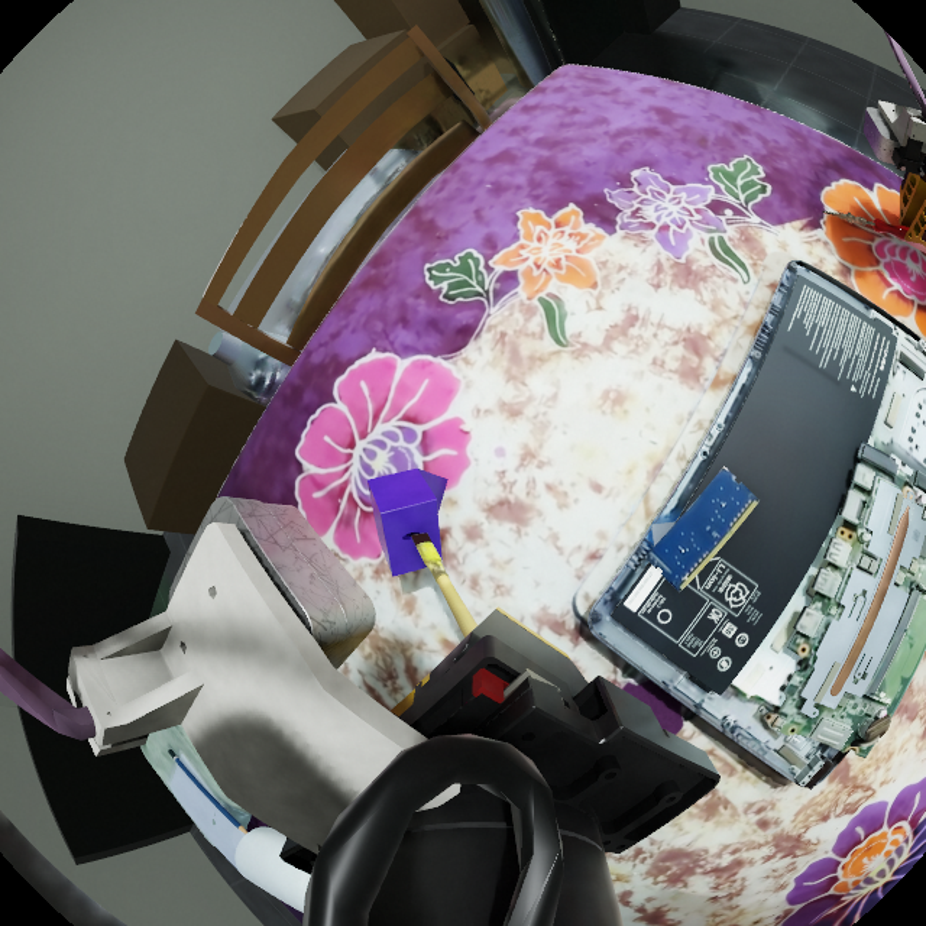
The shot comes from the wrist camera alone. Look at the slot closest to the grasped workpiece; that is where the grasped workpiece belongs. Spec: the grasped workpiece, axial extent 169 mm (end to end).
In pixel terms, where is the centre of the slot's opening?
[411, 536]
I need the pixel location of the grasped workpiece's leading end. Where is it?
[419, 534]
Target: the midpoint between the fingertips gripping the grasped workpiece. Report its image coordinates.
[478, 649]
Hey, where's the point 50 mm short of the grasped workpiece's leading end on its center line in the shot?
[448, 591]
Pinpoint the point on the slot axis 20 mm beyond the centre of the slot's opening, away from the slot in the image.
[421, 556]
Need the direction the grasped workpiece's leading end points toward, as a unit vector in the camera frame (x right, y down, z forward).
[-0.37, -0.42, 0.82]
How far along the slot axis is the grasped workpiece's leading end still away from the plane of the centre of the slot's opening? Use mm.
4.2 mm
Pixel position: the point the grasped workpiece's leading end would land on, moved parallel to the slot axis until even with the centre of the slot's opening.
[417, 530]
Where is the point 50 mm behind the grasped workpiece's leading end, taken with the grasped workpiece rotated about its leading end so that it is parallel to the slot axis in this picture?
[449, 592]
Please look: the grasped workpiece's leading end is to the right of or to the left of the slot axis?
right
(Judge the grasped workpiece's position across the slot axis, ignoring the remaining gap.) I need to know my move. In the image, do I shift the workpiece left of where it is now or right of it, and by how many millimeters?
Left of it, 4.4 mm
